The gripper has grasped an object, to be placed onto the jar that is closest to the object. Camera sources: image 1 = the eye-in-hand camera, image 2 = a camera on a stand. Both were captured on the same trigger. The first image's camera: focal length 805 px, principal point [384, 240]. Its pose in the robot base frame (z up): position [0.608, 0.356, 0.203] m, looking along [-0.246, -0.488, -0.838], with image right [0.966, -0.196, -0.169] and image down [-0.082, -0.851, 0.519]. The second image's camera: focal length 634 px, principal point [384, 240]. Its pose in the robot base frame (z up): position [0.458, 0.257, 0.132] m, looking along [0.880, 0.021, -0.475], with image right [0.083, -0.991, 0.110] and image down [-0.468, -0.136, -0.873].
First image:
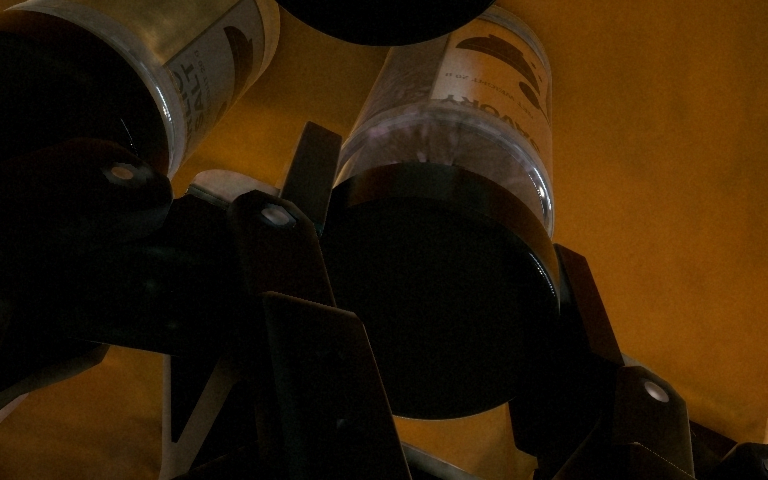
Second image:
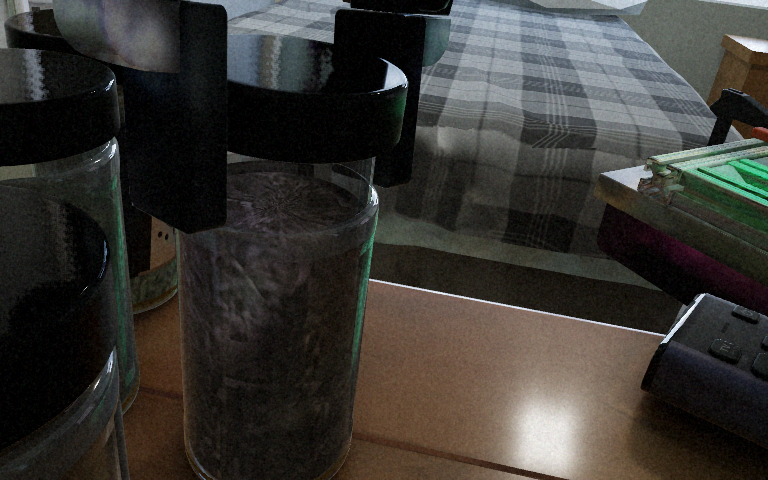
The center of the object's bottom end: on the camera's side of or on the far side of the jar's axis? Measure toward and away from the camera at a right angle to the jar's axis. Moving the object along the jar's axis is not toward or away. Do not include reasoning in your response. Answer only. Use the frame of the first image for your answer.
Far side

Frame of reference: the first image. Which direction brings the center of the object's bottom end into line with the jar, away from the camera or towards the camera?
Towards

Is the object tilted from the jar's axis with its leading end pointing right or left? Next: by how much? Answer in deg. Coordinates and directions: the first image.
Left, 1.0°

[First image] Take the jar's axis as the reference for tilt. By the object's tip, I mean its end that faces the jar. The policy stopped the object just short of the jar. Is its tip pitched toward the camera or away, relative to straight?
Its tip is pitched toward the camera.

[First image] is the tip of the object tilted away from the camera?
no
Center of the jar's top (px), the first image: [434, 224]
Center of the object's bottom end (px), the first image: [424, 277]
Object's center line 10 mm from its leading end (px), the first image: [417, 314]
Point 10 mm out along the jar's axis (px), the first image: [427, 253]
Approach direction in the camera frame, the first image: [0.17, -0.52, 0.84]
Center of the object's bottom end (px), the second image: [289, 120]
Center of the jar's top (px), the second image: [278, 186]
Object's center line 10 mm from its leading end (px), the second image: [293, 71]
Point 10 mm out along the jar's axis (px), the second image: [279, 141]
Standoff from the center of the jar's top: 14.9 mm
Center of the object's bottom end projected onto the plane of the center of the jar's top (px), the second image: [287, 187]
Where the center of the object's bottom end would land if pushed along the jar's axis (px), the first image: [434, 233]
